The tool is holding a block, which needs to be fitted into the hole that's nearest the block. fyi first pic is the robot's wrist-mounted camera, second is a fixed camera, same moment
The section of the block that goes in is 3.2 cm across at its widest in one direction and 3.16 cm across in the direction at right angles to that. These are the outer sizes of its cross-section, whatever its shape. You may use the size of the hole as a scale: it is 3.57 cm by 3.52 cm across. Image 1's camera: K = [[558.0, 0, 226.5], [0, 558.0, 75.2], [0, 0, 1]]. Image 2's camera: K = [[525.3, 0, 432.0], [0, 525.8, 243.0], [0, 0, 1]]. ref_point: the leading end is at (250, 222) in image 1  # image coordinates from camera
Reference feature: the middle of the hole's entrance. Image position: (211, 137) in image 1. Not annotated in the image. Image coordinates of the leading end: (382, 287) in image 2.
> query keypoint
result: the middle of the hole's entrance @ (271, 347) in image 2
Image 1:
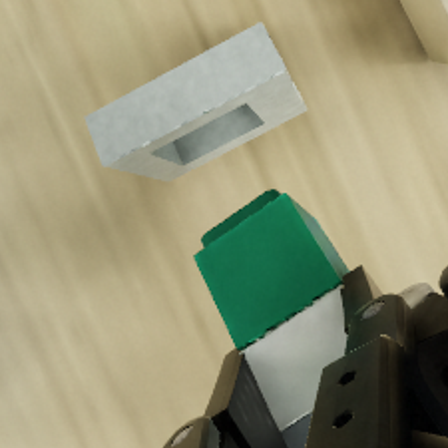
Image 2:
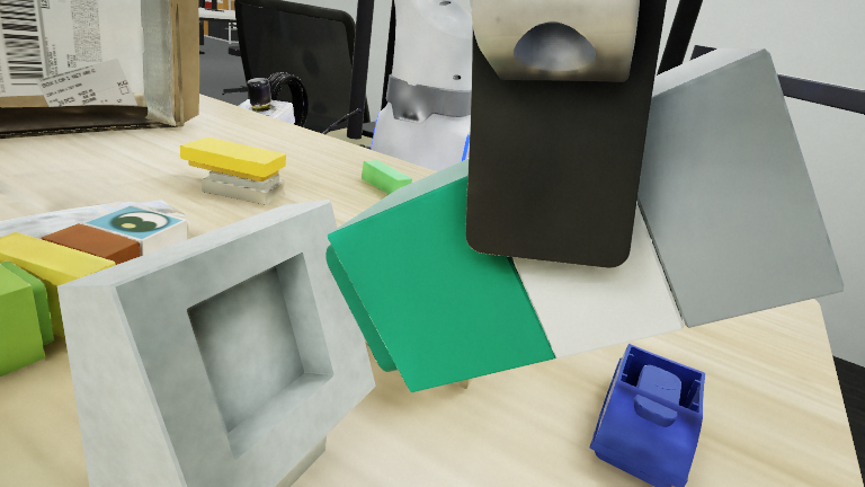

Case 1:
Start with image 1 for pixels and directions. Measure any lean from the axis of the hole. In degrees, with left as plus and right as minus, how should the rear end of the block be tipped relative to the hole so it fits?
+4°
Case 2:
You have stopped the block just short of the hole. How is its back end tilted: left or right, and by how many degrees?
Right, 4°
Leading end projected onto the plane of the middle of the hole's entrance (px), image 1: (207, 126)
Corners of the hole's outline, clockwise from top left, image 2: (185, 309), (302, 252), (334, 375), (235, 460)
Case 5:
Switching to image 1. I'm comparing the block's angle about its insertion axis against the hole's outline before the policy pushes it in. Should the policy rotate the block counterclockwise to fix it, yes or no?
No.
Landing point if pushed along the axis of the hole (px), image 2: (264, 288)
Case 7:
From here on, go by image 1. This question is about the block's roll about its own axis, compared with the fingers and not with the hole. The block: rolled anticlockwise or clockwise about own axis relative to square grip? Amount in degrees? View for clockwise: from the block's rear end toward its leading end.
Anticlockwise, 1°
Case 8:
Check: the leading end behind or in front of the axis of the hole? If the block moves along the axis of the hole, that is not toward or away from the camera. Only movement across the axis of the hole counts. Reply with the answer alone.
In front
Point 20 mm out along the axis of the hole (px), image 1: (235, 189)
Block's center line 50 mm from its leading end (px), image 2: (632, 201)
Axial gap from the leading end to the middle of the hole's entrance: 33.1 mm
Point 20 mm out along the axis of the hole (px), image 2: (339, 351)
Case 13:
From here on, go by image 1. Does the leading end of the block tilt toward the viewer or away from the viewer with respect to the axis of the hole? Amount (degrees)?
Away, 15°
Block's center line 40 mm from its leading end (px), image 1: (321, 350)
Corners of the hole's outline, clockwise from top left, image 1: (148, 153), (245, 102), (265, 123), (183, 166)
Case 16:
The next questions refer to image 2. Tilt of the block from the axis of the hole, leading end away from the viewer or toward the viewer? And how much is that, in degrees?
0°
